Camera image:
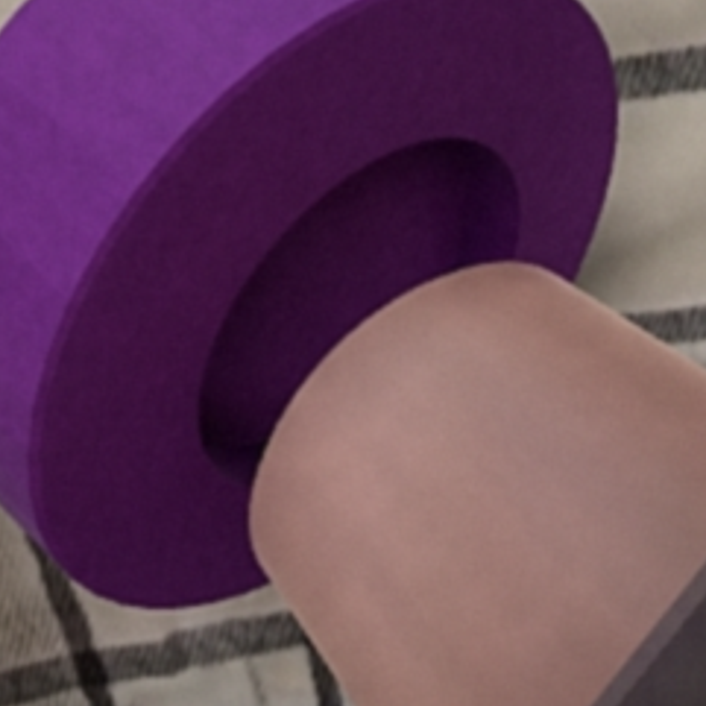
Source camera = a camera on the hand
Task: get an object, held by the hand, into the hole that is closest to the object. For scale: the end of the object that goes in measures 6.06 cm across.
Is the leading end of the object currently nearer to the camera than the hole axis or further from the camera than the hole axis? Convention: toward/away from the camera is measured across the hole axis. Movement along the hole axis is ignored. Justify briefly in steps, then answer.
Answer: Leading end at [423, 430], hole at [373, 323]
Gap along the axis ≈ 18.5 mm
Pushed straight in, it lands at [336, 356]
Its miss has a component of 6.4 px nearer to the camera
Scale that way ≈ 3.47 px/mm
Offset = 6.4 / 3.47 = 1.8 mm
=> Nearer
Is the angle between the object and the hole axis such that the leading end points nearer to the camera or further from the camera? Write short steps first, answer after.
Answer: If it were straight, the object would be seen about 65° from end-on
It's seen about 57° from end-on
Its rear end leans 65 - 57 = 8° nearer to the camera, so its leading end points further from the camera
=> Further
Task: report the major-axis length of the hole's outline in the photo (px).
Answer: 423
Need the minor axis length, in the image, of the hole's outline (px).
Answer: 218
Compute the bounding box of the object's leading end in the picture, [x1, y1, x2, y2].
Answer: [244, 258, 573, 584]
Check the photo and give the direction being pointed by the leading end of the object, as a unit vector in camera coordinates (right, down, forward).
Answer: [-0.68, -0.59, 0.44]
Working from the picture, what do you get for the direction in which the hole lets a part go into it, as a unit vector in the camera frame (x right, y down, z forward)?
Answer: [-0.74, -0.60, 0.31]
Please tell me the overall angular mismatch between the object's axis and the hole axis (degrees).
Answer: 8
